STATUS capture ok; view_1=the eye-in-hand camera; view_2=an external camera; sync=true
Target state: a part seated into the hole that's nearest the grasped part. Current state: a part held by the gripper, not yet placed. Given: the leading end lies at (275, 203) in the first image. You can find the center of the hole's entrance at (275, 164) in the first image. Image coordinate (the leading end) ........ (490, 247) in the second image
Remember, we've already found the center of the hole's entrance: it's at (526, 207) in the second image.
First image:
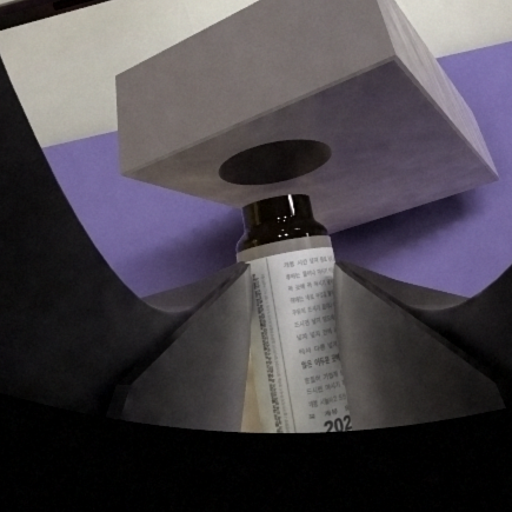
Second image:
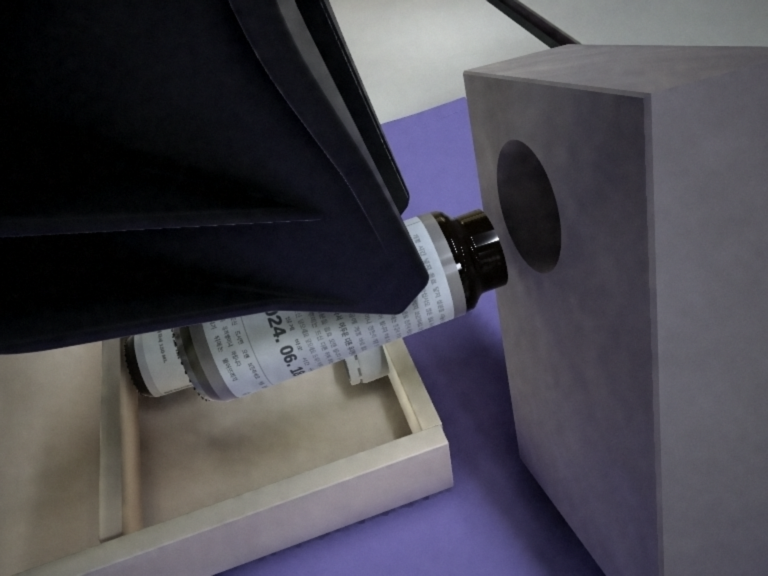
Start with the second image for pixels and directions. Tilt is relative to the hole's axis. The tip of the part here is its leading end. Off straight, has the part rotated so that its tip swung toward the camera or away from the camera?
Toward the camera
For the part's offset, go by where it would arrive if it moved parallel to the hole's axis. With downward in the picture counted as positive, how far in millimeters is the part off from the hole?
+6.0 mm
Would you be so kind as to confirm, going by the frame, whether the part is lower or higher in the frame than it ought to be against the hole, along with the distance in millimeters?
Lower, 6.0 mm
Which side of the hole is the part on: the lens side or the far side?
the far side
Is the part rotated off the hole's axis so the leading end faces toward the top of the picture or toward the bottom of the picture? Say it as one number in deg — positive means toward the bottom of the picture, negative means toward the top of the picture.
-3
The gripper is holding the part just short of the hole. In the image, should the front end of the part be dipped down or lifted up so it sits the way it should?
down
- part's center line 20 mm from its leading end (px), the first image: (290, 283)
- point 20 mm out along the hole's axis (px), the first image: (291, 244)
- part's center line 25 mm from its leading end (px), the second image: (386, 285)
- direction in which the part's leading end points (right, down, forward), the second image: [0.94, -0.34, 0.06]
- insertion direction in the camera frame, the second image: [0.95, -0.29, 0.14]
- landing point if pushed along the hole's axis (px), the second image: (517, 239)
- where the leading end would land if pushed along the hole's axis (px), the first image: (271, 180)
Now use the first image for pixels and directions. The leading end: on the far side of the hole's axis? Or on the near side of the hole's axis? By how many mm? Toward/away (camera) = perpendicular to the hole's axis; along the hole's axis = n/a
11.5 mm to the far side
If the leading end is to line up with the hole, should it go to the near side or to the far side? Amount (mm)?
11.5 mm to the near side
